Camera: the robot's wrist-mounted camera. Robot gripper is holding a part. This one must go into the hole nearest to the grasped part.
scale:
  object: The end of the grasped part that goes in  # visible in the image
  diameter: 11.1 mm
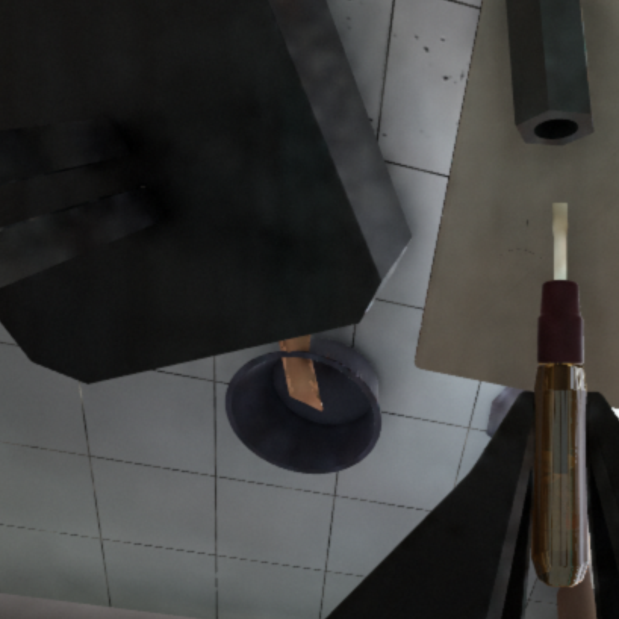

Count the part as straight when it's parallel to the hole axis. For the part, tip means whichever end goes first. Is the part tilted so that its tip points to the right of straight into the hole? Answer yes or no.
yes
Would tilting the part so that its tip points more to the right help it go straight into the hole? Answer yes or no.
no
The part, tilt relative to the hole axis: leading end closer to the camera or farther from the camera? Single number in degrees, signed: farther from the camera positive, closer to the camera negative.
7.6
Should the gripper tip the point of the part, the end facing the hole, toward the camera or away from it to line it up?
Toward the camera
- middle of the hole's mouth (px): [556, 129]
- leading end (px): [560, 203]
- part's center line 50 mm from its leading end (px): [560, 399]
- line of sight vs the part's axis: 65.8 deg
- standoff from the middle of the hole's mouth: 21 mm
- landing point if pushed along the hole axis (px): [553, 128]
